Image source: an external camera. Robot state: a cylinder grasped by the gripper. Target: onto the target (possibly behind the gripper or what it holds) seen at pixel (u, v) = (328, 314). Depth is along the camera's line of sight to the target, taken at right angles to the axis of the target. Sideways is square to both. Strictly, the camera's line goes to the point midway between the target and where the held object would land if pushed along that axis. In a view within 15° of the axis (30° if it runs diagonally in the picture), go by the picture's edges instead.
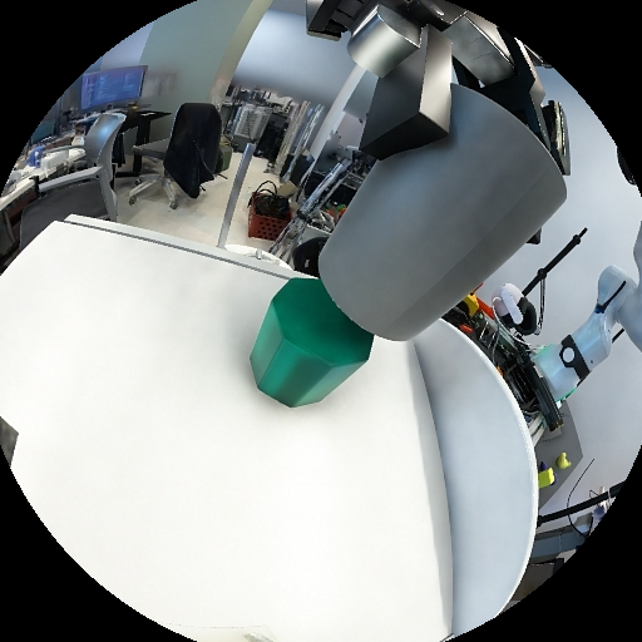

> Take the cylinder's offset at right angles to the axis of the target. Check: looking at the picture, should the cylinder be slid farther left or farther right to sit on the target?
Farther left

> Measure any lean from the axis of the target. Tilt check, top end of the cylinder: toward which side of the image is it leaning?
Right

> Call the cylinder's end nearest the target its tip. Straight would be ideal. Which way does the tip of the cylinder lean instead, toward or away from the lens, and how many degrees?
Away from the lens, 3°

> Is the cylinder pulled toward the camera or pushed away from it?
pushed

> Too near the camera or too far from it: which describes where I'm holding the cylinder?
Too far from it.
